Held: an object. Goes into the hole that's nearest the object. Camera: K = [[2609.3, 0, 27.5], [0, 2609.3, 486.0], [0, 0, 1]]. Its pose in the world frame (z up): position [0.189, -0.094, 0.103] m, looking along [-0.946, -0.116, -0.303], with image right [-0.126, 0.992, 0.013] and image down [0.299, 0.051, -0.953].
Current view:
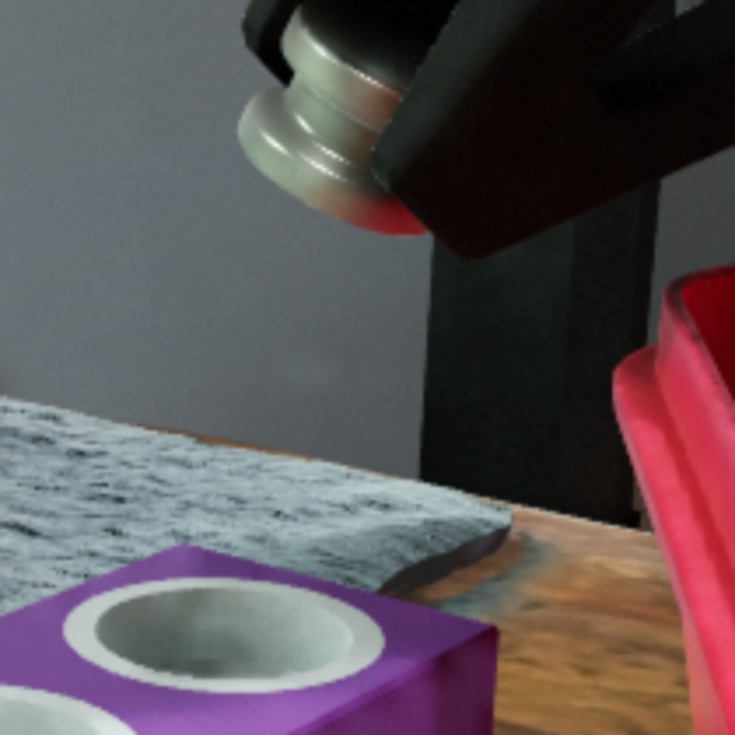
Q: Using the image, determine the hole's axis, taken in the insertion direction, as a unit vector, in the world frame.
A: [0.00, 0.00, -1.00]
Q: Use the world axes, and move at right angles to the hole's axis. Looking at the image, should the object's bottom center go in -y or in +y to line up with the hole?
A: -y
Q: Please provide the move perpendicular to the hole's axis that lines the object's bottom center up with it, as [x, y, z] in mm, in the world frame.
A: [0.8, -7.2, 0.0]
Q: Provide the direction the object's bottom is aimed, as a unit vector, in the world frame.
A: [-0.17, -0.40, -0.90]
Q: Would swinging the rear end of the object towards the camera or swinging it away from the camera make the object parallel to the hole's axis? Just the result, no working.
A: Away
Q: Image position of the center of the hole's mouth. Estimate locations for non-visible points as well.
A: (223, 631)
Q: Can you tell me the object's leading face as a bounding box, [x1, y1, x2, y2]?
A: [235, 117, 435, 239]
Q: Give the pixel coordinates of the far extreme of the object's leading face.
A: (343, 140)
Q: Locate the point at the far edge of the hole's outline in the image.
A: (227, 588)
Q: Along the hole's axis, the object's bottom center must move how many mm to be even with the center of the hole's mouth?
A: 37 mm
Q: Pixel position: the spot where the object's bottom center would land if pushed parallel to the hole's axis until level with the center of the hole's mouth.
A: (312, 633)
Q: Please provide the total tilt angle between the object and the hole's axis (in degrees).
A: 26
